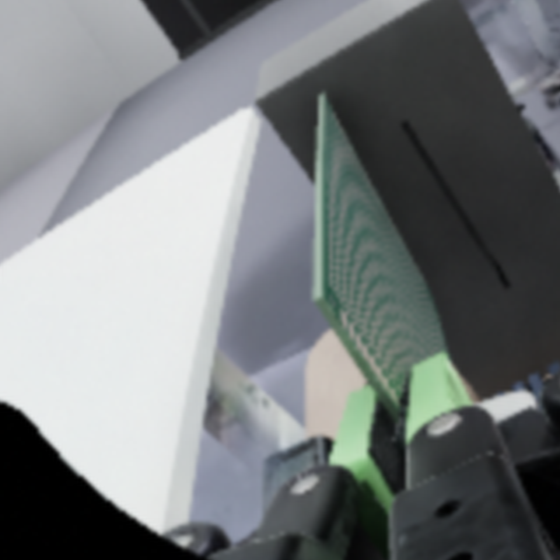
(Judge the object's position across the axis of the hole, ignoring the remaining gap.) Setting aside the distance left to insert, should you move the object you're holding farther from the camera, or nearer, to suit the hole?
Farther
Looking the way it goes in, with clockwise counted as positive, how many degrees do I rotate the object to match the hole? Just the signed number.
-5.0
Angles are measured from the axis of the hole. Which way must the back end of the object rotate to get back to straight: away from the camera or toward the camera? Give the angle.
Away from the camera, 7.0°
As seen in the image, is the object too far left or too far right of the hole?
Too far left
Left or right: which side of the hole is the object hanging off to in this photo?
left
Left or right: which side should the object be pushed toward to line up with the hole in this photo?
right
